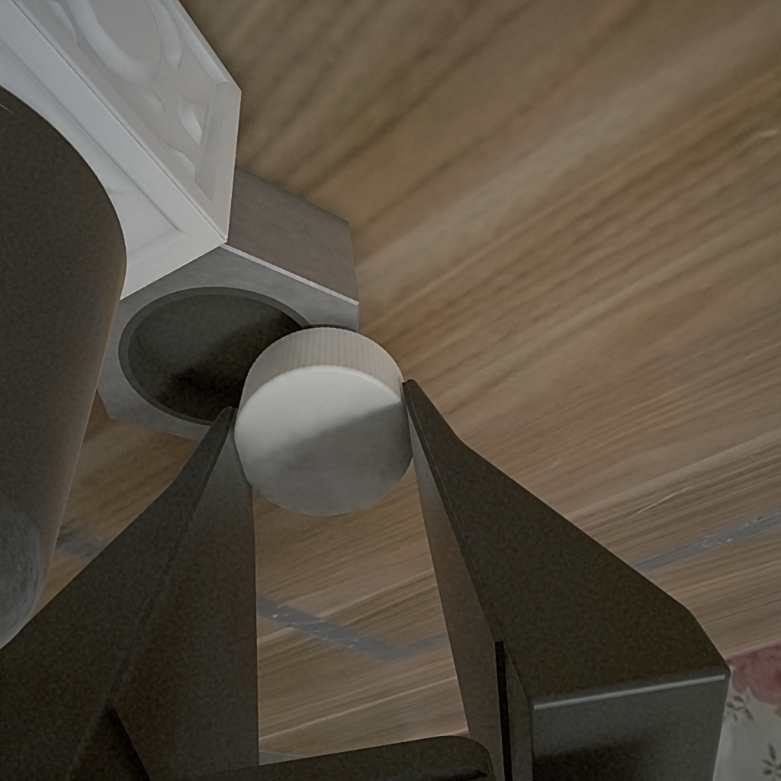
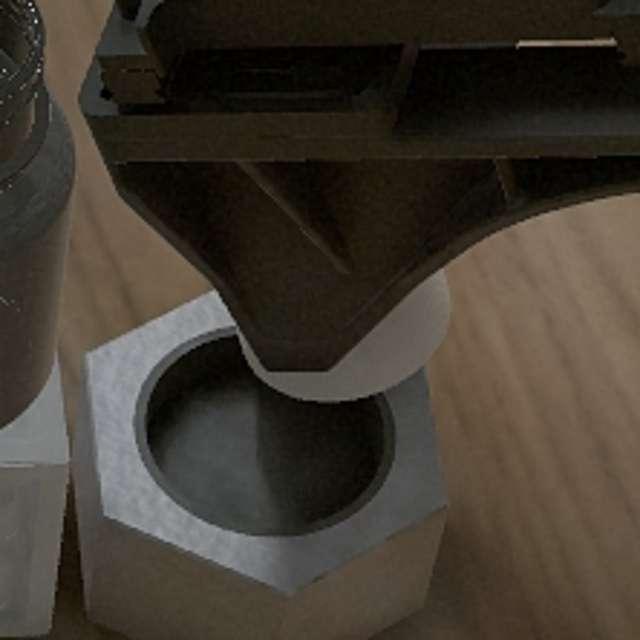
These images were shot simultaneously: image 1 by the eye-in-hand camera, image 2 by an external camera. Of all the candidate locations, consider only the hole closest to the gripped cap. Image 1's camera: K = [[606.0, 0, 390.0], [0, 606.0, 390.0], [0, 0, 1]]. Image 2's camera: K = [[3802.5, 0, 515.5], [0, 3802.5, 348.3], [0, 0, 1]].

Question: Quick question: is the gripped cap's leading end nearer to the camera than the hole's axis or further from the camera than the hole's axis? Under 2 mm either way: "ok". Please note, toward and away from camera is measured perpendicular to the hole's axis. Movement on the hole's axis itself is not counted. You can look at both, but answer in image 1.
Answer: further
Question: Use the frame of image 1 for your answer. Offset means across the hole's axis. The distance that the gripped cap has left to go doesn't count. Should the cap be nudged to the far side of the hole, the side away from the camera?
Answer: No
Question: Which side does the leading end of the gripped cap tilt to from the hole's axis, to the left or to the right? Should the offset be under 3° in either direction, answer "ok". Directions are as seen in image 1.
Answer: right
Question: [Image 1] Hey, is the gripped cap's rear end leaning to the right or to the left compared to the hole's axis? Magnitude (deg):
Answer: 4° left
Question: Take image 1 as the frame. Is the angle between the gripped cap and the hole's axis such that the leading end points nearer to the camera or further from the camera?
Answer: further
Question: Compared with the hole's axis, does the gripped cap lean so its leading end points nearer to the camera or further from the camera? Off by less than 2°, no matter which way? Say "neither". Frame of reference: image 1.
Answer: further
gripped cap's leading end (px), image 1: (325, 401)
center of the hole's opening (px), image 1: (226, 365)
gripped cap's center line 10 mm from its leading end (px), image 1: (325, 424)
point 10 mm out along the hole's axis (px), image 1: (223, 398)
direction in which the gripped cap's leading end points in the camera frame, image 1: [-0.08, -0.49, 0.87]
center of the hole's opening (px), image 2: (265, 428)
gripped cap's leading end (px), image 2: (346, 321)
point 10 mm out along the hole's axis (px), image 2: (271, 394)
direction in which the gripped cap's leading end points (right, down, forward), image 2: [0.16, 0.66, 0.74]
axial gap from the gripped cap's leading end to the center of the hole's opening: 0.0081 m
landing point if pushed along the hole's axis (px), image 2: (340, 349)
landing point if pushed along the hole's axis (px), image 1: (324, 375)
